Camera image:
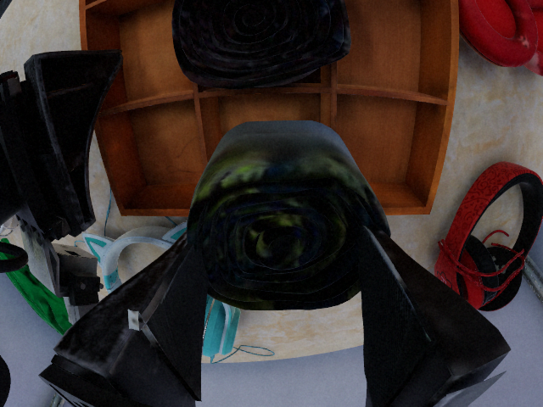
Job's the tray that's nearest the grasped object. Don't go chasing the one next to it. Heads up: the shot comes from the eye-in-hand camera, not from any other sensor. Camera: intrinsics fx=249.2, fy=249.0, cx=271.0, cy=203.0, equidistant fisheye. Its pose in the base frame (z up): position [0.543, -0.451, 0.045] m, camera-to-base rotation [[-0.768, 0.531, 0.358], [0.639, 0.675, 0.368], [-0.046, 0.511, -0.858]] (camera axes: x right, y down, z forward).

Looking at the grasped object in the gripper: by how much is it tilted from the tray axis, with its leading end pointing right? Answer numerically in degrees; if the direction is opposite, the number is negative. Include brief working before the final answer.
Leading end at (283, 183)
50 mm back along its center line: (284, 241)
If it were straight, that would be at (283, 234)
The difference has a component of 2.5 px right
At about 2.28 px/mm, that's 2.5 / 2.28 = 1.1 mm
Its back end leans asin(1.1 / 50) = 1° that way, so its leading end points left
So: -1
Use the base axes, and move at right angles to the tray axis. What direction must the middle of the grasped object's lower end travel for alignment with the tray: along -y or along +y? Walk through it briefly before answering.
Move right ≈ -11.8 mm, along [-0.72, 0.69, 0.00]
Move to the far side ≈ -10.3 mm, along [0.69, 0.72, 0.00]
y: -11.8 × 0.69 + -10.3 × 0.72 = -15.6 mm
So: -y
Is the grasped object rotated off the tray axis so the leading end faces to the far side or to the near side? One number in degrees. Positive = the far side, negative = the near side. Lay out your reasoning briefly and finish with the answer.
Leading end at (283, 183)
50 mm back along its center line: (284, 241)
If it were straight, that would be at (283, 234)
The difference has a component of 7.2 px to the far side
At about 1.78 px/mm, that's 7.2 / 1.78 = 4.0 mm
Its back end leans asin(4.0 / 50) = 5° that way, so its leading end points to the near side
So: -5
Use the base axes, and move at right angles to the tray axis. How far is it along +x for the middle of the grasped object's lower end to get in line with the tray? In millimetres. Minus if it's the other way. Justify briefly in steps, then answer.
Move right ≈ -11.8 mm, along [-0.72, 0.69, 0.00]
Move to the far side ≈ -10.3 mm, along [0.69, 0.72, 0.00]
x: -11.8 × -0.72 + -10.3 × 0.69 = 1.4 mm
So: +1.4
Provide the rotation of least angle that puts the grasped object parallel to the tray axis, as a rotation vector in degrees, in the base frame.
[4, -2, 0]
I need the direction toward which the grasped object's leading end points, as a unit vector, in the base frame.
[-0.04, -0.07, -1.00]
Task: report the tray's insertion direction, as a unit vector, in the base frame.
[0.00, 0.00, -1.00]
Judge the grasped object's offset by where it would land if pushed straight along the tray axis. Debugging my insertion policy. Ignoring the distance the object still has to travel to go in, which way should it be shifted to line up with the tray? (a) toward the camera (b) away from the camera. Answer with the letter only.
a
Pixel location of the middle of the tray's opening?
(267, 155)
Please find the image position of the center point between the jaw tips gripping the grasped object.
(282, 249)
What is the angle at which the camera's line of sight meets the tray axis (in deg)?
20
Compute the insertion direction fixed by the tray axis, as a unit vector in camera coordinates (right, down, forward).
[0.05, -0.51, 0.86]
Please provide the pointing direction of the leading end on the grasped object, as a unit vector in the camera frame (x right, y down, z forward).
[0.03, -0.58, 0.81]
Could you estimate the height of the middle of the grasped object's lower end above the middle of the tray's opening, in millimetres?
17.1
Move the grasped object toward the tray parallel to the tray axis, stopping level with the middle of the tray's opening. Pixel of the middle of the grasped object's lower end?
(283, 171)
